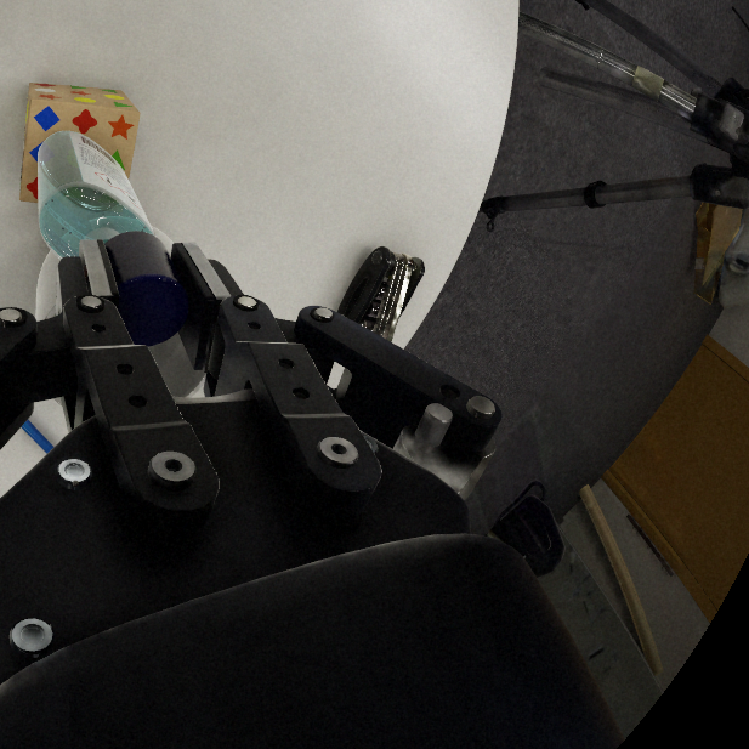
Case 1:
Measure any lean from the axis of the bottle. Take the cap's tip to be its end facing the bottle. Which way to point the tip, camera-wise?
Away from the camera.

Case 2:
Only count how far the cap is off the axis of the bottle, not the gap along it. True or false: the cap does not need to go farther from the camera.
False

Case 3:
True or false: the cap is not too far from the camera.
True

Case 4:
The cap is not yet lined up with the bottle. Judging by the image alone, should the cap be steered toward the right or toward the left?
Toward the left
